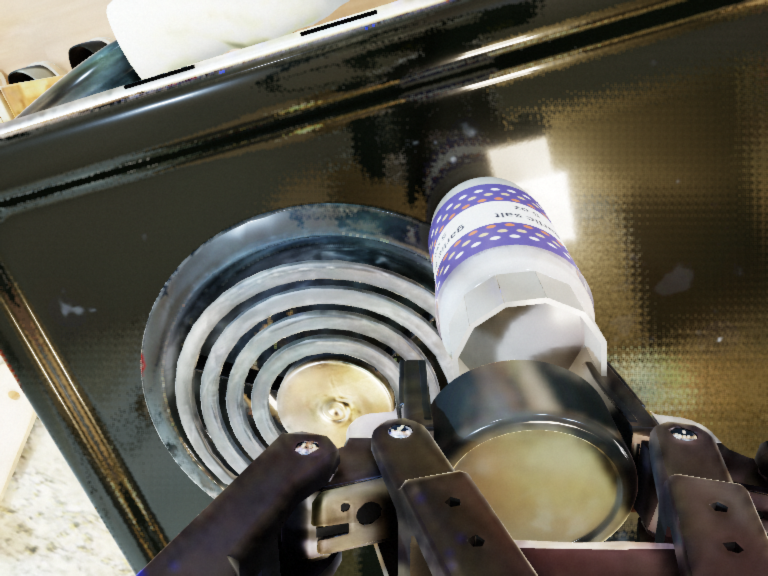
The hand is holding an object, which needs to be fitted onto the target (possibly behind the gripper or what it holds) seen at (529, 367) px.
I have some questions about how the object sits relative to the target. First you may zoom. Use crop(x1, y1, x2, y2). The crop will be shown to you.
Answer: crop(250, 236, 590, 576)
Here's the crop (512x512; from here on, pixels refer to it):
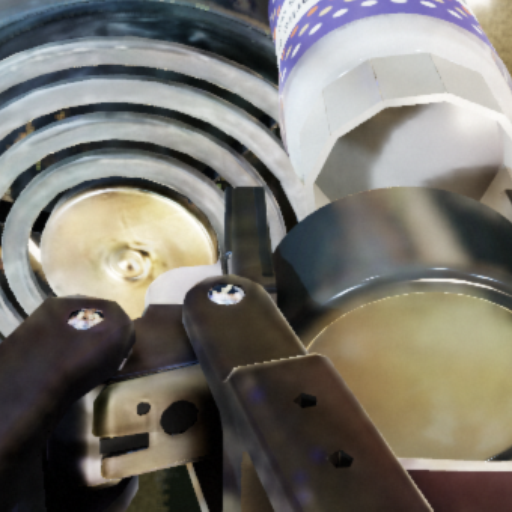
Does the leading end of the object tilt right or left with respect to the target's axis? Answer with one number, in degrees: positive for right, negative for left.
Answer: -1
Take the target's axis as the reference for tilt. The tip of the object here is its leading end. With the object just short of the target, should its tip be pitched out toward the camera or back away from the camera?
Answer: Back away from the camera
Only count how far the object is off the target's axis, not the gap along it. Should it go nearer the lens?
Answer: Yes
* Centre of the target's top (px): [421, 197]
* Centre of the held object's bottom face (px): [397, 294]
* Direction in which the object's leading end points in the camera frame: [0.02, -0.47, 0.88]
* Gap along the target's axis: 11 mm
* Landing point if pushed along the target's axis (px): [387, 255]
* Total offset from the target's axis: 13 mm
